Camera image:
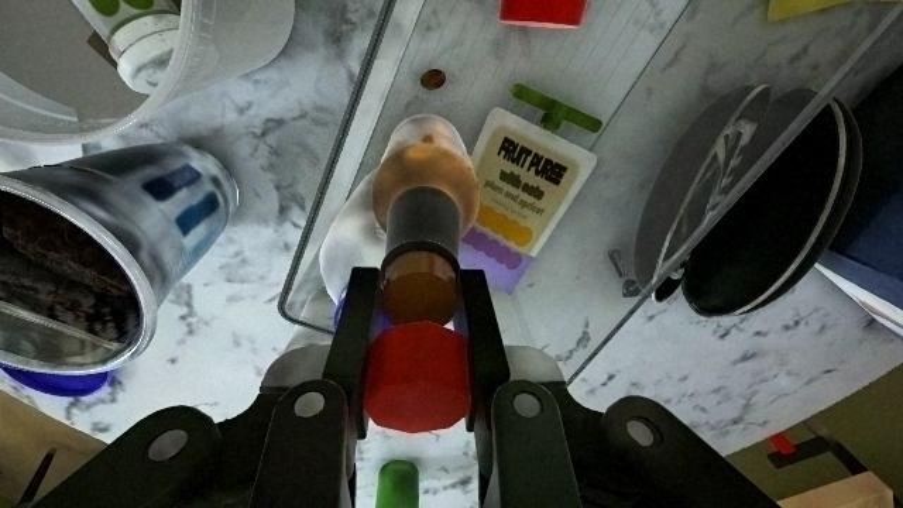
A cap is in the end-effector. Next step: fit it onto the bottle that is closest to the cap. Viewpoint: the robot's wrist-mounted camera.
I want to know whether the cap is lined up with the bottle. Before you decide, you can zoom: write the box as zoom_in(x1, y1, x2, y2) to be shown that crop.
zoom_in(300, 220, 550, 470)
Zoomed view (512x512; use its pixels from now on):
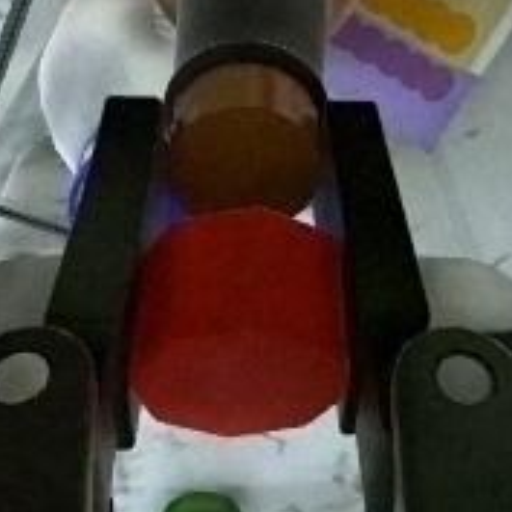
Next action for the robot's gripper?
Swing the cap's tail end 11 degrees toward the camera, pivoting on its leading end. Shift the cap 4.8 mm toward the camera. Then push it straight on.
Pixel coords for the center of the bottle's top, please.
[244, 172]
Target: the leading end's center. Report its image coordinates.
[244, 273]
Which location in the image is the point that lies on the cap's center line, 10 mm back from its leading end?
[243, 352]
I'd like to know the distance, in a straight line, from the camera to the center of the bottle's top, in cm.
9.8 cm
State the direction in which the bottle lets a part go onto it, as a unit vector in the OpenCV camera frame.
[-0.06, -0.49, 0.87]
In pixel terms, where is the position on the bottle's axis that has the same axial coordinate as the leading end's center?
[242, 241]
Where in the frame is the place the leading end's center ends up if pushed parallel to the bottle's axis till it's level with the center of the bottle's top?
[245, 202]
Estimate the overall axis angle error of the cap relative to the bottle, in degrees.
11
